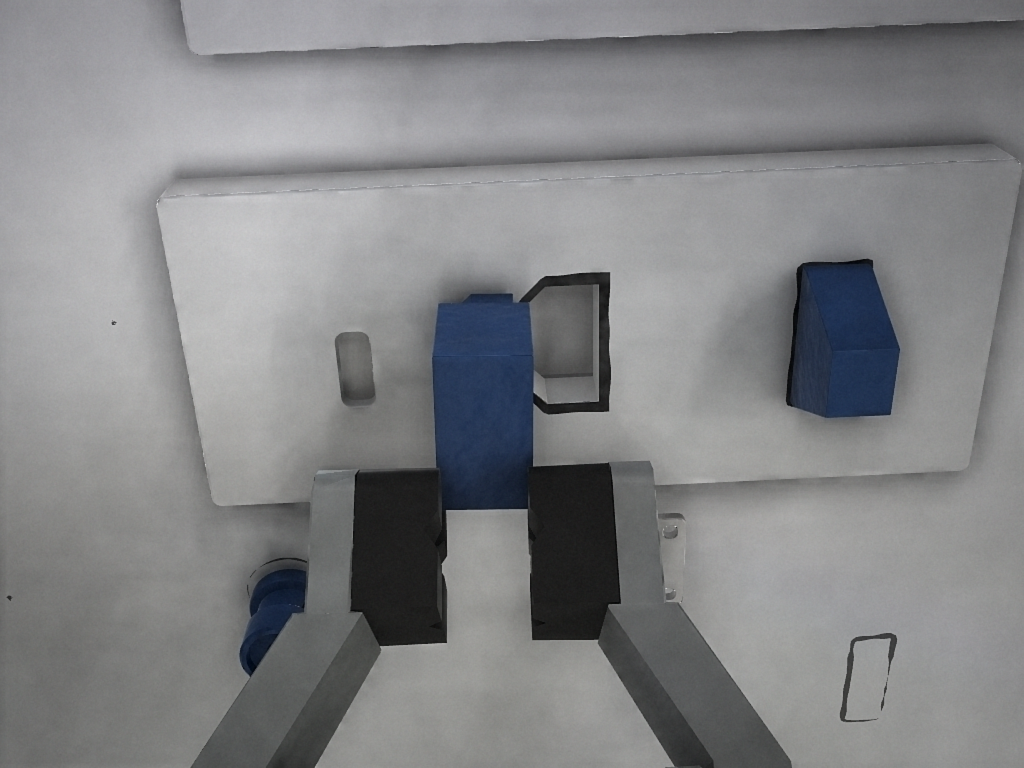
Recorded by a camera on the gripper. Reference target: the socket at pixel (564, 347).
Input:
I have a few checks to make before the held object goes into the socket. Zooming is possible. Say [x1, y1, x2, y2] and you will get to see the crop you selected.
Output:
[290, 140, 690, 540]
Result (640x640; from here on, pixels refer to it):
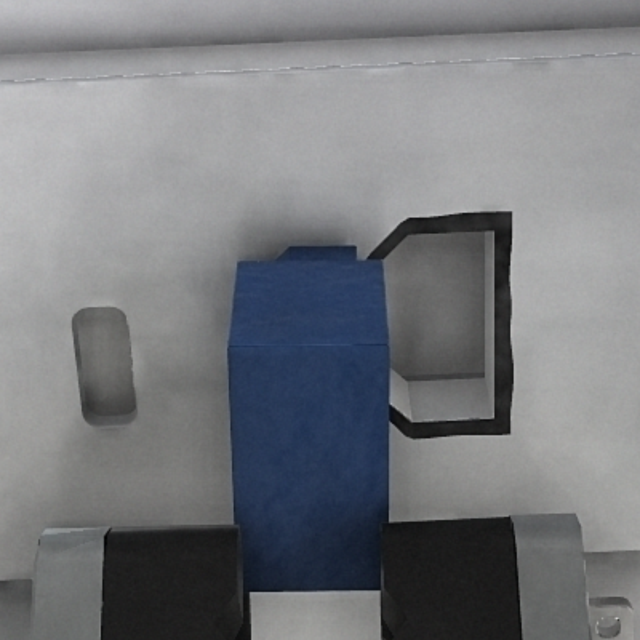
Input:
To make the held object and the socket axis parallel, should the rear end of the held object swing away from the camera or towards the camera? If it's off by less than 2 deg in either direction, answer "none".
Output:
none
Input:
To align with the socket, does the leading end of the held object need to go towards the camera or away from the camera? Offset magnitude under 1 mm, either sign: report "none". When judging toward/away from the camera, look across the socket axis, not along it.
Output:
away
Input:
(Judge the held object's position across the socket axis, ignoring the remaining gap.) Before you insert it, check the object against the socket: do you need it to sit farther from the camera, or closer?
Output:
Farther
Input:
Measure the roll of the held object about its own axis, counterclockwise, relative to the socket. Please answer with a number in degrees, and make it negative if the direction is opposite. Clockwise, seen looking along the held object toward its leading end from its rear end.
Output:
-2
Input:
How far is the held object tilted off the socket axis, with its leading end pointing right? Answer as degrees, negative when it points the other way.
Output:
1
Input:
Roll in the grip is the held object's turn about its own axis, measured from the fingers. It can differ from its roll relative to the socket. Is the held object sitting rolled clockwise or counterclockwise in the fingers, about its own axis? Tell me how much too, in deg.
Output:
1 deg clockwise
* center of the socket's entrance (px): [438, 331]
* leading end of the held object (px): [312, 333]
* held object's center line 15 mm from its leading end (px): [311, 412]
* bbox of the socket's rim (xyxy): [382, 232, 495, 423]
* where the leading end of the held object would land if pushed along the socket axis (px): [312, 328]
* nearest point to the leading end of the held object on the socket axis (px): [439, 336]
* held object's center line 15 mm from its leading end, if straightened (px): [314, 415]
